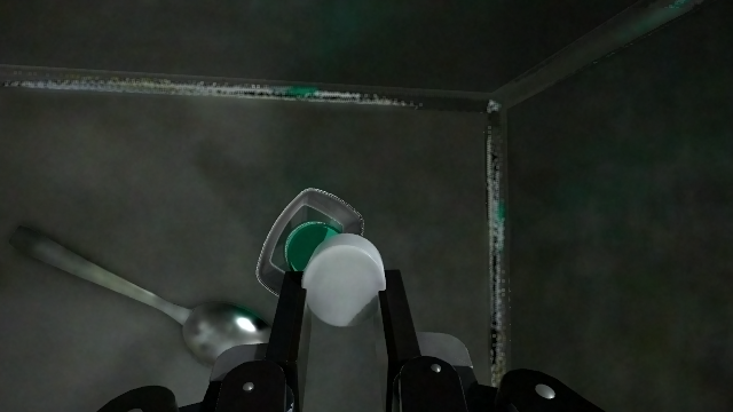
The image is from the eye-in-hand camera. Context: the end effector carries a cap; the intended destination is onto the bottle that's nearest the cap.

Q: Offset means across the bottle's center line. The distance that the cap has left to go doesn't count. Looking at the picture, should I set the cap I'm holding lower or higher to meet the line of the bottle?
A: higher

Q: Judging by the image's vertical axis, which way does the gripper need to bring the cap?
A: Up

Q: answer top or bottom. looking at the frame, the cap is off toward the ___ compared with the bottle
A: bottom

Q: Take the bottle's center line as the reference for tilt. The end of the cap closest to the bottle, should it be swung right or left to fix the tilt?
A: It should be swung left.

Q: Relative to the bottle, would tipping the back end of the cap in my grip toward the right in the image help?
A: Yes

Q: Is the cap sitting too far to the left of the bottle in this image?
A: No

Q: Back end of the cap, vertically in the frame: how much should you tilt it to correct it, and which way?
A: 8°, up

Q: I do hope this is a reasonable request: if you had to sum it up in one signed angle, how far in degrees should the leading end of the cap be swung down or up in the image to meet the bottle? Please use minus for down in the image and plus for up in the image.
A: -8°

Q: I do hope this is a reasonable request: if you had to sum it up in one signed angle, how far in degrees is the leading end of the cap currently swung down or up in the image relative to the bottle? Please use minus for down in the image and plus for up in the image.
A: +8°
